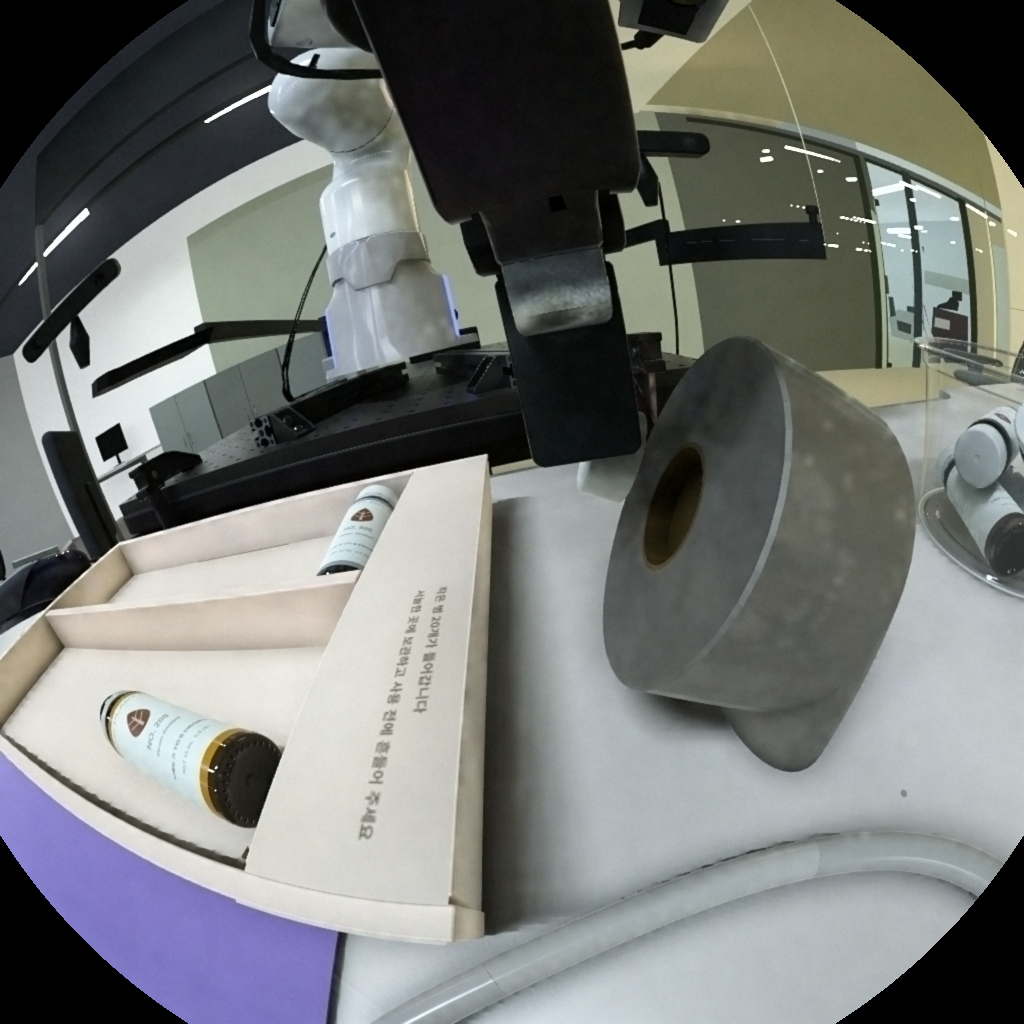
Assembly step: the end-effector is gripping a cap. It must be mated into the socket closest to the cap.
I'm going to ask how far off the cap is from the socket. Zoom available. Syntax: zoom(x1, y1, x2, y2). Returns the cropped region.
zoom(510, 350, 770, 610)
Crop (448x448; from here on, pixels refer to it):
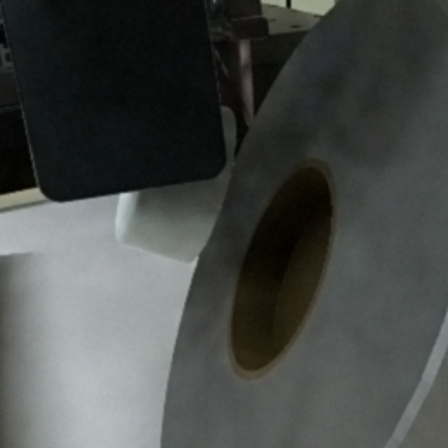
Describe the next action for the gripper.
Swing the cap's back end 3.4 degrees toward the top of the picture, pivoting on its leading end. Move the cap 7 mm toward the bottom of the picture and 17 mm nearer to the camera. Then guide it straight in.
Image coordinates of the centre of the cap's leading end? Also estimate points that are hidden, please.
(206, 185)
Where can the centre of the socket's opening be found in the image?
(277, 267)
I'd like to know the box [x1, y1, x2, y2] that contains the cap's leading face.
[180, 108, 236, 263]
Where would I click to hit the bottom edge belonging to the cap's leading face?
(185, 263)
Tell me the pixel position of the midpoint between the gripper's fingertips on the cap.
(130, 153)
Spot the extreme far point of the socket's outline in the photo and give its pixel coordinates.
(246, 252)
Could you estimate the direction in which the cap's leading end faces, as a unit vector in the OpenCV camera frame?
[0.97, 0.25, -0.01]
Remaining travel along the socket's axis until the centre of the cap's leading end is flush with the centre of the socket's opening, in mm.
7 mm
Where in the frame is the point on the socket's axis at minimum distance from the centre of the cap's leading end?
(222, 248)
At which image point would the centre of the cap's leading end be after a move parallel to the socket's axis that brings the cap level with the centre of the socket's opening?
(253, 202)
